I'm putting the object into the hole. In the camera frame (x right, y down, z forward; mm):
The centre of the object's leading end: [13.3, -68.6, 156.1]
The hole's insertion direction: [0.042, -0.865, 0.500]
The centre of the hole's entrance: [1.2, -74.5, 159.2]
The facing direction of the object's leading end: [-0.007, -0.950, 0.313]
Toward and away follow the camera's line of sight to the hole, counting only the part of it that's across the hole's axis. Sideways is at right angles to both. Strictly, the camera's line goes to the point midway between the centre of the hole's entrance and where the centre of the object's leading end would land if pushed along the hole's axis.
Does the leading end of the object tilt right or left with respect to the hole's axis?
left
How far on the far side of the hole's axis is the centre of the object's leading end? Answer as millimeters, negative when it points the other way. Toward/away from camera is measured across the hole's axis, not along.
0.5
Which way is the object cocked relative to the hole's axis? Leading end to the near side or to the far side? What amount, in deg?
11.8 deg to the near side
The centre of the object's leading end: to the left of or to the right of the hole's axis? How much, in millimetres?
12.3 mm right
